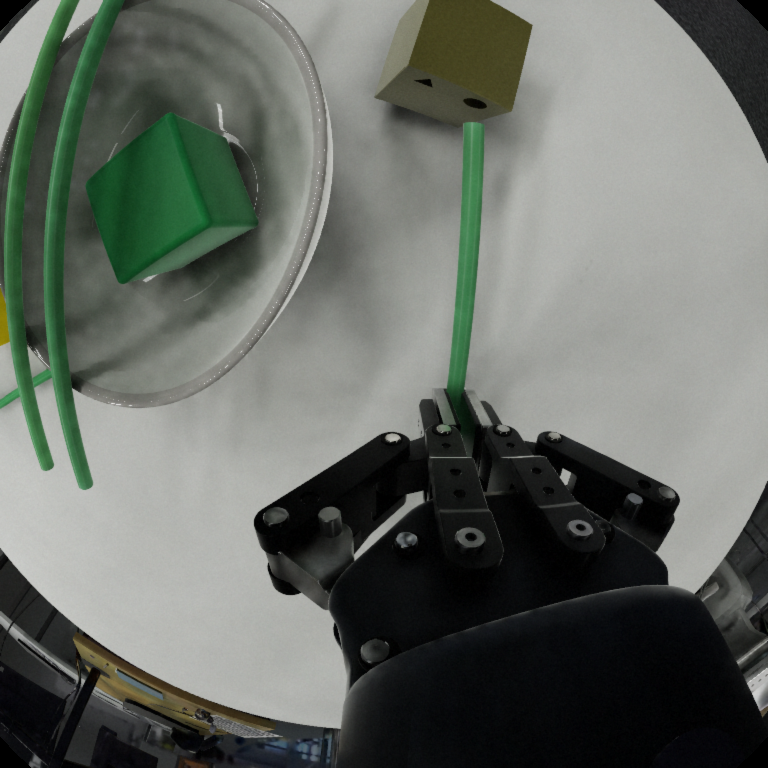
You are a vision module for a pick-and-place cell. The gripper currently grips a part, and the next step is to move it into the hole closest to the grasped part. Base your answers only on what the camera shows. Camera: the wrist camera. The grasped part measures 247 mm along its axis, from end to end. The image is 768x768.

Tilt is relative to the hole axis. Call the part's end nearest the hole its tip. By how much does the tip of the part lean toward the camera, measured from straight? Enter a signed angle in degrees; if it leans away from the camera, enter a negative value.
7°
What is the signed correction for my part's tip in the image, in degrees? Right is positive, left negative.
13°
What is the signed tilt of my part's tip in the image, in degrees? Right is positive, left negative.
-13°
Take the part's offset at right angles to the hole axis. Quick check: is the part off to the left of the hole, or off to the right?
It's off to the right.
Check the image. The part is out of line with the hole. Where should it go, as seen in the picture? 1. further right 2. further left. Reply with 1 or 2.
2
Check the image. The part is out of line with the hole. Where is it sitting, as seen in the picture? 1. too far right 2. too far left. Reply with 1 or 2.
1
